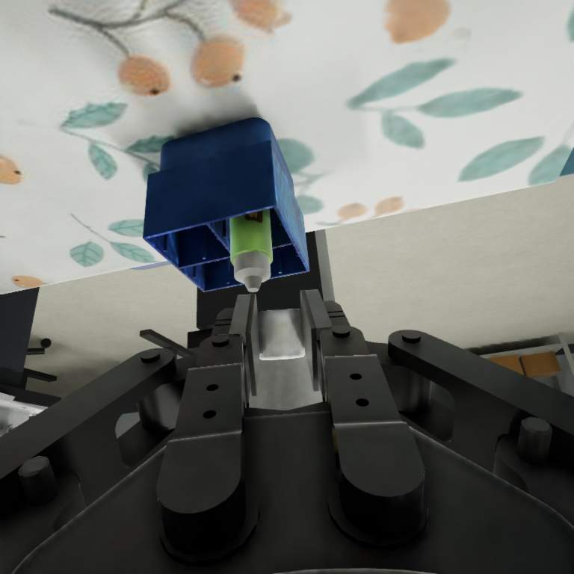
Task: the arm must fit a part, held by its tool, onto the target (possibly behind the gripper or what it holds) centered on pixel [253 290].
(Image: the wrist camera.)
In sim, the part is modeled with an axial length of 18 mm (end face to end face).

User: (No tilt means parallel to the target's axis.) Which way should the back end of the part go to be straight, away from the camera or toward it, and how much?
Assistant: Toward the camera, 18 degrees.
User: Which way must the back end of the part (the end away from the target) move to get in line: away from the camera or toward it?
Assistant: Toward it
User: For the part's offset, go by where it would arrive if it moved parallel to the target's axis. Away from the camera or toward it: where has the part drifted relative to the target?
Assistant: Toward it
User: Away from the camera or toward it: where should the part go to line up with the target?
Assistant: Away from it
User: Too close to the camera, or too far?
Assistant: Too close.
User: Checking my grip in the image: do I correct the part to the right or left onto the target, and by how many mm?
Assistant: Left, 9.7 mm
